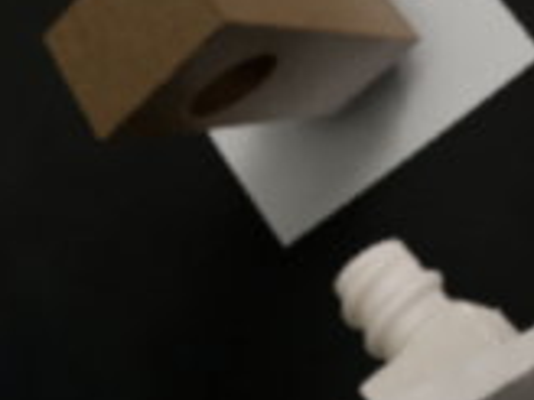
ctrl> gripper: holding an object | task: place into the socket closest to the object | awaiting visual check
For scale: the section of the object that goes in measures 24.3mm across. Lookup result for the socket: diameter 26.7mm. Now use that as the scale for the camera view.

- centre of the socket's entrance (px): (233, 86)
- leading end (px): (368, 266)
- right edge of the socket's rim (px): (276, 57)
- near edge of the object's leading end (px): (359, 254)
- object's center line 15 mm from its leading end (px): (405, 313)
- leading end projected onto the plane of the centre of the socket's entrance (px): (240, 83)
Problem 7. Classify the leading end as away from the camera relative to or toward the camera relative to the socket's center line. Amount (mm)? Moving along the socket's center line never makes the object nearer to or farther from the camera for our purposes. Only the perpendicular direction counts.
Can't tell exactly from this view: somewhere between 4.0 mm toward and 8.0 mm away. A closer look or another angle would help.
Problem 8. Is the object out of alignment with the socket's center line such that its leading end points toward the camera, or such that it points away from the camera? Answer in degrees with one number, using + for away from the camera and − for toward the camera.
+20
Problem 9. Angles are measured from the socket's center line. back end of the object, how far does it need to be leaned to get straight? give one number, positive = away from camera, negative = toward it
+20°
